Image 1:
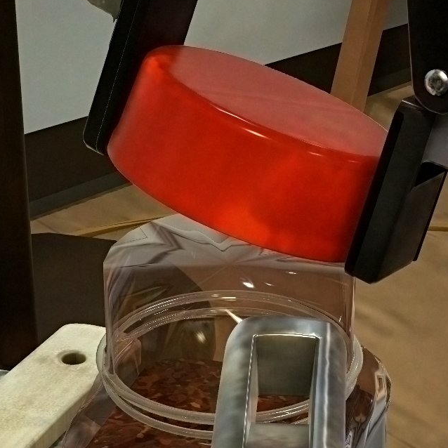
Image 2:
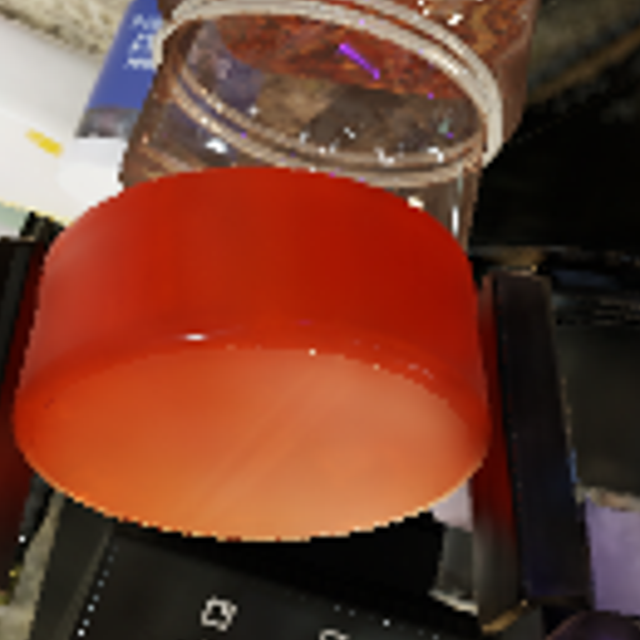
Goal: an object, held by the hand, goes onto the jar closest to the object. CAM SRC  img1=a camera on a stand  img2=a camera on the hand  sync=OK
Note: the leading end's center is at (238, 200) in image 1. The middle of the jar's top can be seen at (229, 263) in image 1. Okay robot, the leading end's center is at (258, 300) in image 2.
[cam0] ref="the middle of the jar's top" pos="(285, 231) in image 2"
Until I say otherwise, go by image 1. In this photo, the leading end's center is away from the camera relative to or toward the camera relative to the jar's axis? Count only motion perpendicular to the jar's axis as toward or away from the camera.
Away
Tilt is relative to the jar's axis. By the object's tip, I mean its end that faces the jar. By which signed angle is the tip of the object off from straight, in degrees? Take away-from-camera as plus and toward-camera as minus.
-10°
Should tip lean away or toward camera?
away
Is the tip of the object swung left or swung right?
It's swung left.
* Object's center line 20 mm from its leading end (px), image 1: (274, 109)
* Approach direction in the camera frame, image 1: [0.01, 0.88, 0.47]
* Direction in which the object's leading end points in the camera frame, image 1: [-0.36, 0.89, 0.28]
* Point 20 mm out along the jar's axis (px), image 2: (246, 367)
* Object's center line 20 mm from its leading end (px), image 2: (251, 443)
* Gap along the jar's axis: 11.9 mm
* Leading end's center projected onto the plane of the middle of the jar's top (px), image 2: (281, 220)
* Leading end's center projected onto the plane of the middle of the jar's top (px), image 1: (238, 253)
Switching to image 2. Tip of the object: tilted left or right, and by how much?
Left by 12°
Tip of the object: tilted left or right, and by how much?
Left by 12°
